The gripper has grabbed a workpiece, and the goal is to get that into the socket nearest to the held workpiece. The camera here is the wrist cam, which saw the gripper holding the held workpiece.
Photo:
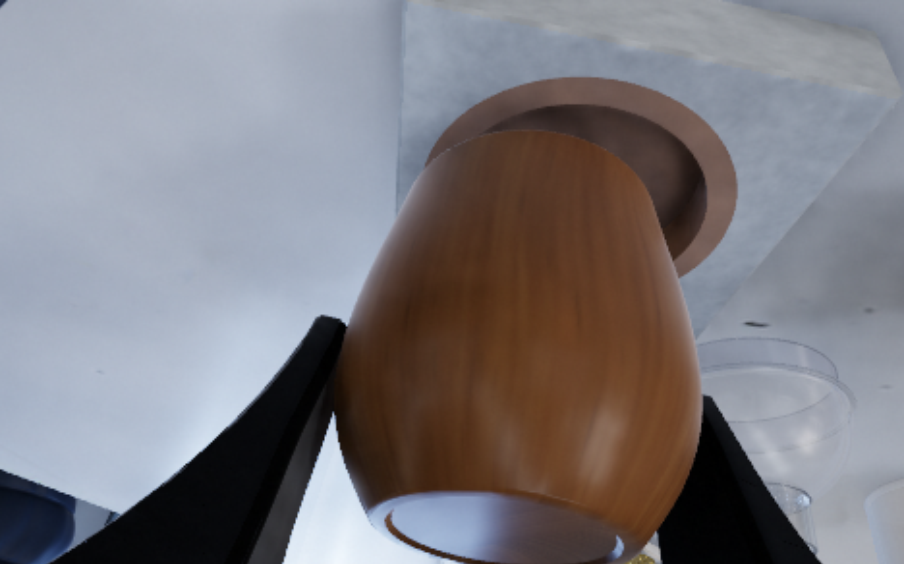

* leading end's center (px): [526, 229]
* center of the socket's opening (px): [570, 213]
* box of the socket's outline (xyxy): [446, 104, 707, 291]
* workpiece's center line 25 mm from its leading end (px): [520, 304]
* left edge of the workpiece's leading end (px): [406, 223]
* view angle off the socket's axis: 45 deg
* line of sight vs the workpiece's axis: 46 deg
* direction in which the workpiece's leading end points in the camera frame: [0.12, -0.80, 0.59]
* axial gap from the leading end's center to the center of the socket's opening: 14.5 mm
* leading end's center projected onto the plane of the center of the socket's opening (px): [531, 192]
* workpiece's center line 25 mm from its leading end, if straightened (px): [517, 305]
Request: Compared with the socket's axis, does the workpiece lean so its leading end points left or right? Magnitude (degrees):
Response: 2 deg left
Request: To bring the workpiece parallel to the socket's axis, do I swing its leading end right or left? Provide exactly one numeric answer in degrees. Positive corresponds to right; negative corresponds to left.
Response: 2
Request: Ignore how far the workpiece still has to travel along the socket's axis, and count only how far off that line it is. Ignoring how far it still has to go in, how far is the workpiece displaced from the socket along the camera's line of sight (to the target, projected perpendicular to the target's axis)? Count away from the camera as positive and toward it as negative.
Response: -7.4 mm
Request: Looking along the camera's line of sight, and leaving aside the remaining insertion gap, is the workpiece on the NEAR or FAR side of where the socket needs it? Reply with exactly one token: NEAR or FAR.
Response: NEAR
